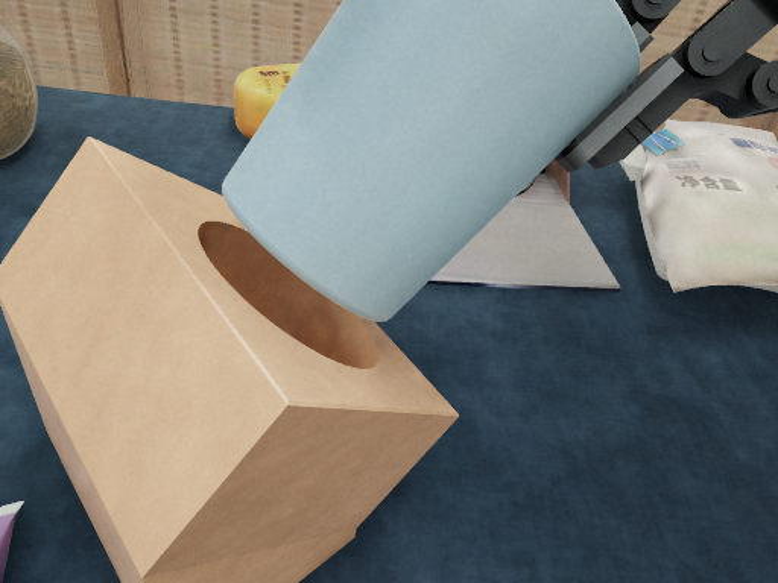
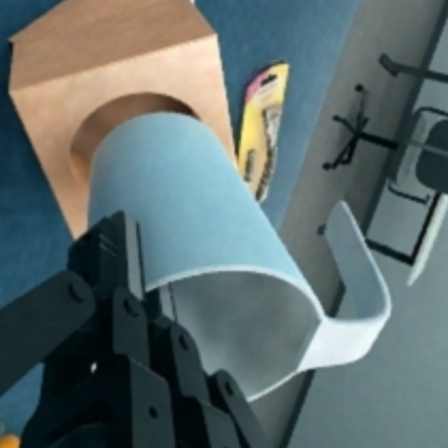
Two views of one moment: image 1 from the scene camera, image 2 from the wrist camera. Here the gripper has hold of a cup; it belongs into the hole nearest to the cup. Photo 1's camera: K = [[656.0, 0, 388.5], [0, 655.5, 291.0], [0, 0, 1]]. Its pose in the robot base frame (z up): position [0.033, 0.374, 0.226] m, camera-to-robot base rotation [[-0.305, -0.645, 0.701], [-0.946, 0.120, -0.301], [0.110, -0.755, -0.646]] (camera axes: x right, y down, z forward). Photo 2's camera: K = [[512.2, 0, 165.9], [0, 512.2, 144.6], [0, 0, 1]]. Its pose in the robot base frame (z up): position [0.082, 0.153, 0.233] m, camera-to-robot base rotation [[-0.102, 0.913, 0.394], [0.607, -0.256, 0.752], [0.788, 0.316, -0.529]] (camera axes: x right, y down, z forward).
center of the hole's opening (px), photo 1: (293, 292)
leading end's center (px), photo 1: (306, 254)
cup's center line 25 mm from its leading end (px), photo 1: (357, 192)
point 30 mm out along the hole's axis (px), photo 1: (351, 220)
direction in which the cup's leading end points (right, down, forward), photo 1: [-0.65, 0.75, 0.16]
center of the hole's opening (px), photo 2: (140, 154)
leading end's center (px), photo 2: (157, 167)
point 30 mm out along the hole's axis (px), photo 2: (151, 191)
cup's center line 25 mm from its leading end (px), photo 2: (165, 201)
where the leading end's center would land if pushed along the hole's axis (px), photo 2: (152, 152)
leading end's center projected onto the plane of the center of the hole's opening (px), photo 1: (280, 286)
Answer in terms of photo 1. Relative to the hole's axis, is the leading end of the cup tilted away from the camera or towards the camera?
towards
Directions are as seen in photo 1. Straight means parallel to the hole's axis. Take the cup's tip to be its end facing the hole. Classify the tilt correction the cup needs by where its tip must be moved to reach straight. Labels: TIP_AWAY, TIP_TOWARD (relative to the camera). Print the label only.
TIP_AWAY
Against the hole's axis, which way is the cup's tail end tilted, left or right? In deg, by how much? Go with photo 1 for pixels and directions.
1 degree right
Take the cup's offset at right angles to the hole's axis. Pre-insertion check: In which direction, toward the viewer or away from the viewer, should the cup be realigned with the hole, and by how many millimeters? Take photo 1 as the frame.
Away from the viewer, 4.4 mm
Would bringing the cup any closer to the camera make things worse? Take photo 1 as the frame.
Yes
